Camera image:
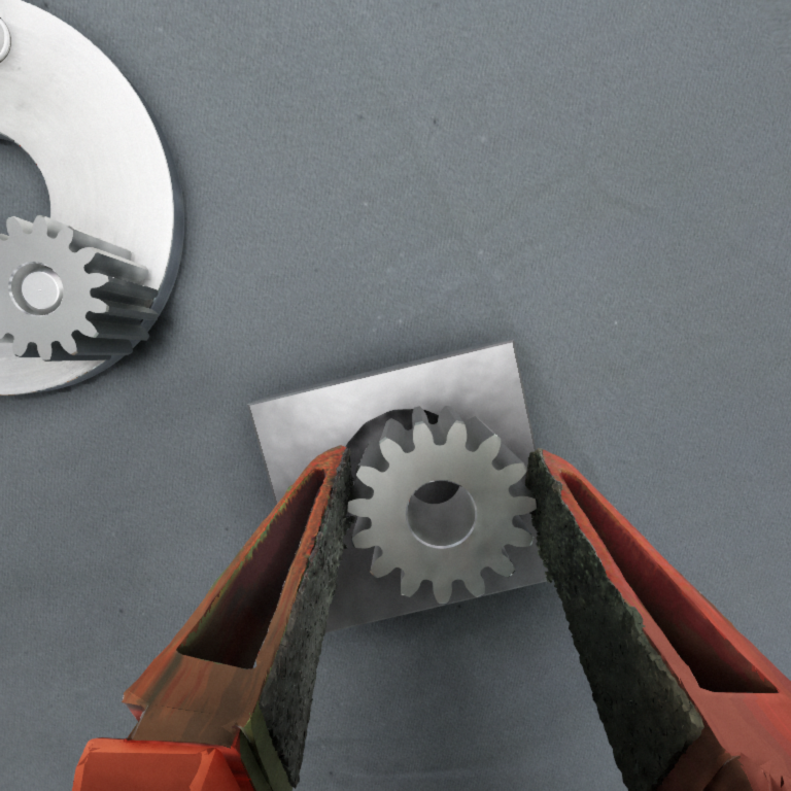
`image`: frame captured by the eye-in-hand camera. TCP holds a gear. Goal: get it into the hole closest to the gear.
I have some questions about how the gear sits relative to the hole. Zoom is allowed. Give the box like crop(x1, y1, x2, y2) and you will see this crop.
crop(320, 280, 650, 610)
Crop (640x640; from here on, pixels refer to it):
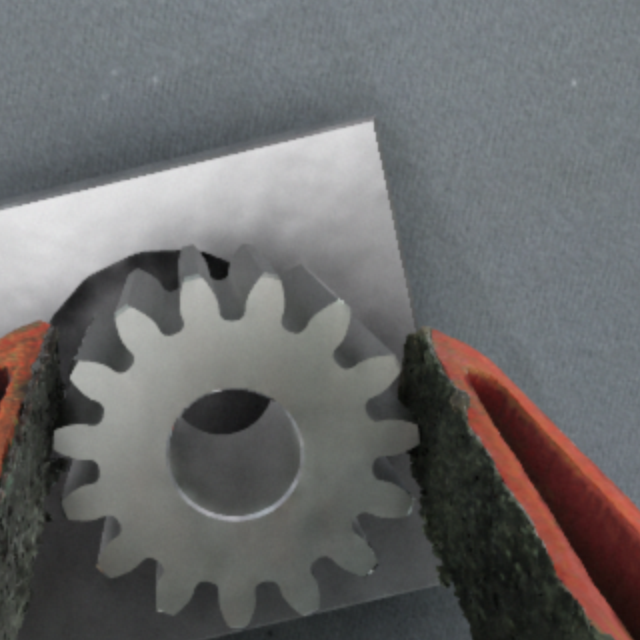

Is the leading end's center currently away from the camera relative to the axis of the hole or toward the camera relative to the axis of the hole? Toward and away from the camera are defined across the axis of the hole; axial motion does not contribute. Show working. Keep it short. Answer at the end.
Leading end at x=220, y=384, hole at x=172, y=384
Gap along the axis ≈ 15.1 mm
Pushed straight in, it lands at x=210, y=355
Its miss has a component of 19.6 px toward the camera
Scale that way ≈ 5.78 px/mm
Offset = 19.6 / 5.78 = 3.4 mm
Final answer: Toward

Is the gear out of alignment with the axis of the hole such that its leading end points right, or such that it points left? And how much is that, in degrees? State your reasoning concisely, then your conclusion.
Leading end at x=220, y=384
20 mm back along its center line: x=231, y=437
If it were straight, that would be at x=239, y=437
The difference has a component of 8.4 px left
At about 8.28 px/mm, that's 8.4 / 8.28 = 1.0 mm
Its rear end leans asin(1.0 / 20) = 3° that way, so its leading end points right
Final answer: 3 degrees right

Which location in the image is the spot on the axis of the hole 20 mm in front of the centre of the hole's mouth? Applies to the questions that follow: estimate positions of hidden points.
x=179, y=430

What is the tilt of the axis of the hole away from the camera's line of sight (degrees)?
19

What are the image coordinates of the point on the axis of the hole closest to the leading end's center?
x=177, y=417
